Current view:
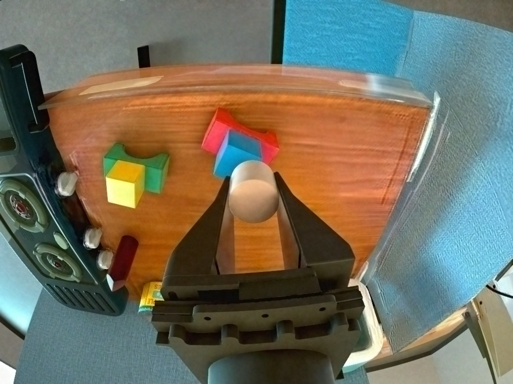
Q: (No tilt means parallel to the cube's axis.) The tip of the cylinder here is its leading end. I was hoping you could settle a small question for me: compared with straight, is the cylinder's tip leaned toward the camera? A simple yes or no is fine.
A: No
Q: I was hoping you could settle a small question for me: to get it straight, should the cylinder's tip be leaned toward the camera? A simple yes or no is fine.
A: Yes
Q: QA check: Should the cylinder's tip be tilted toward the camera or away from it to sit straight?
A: The tip should be tilted 10° toward the camera.
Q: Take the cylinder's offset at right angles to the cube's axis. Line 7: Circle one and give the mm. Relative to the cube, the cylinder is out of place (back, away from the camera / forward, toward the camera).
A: Forward, toward the camera, 7.1 mm
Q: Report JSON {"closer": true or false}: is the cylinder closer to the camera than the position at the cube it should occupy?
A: {"closer": true}
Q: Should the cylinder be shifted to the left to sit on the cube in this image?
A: Yes
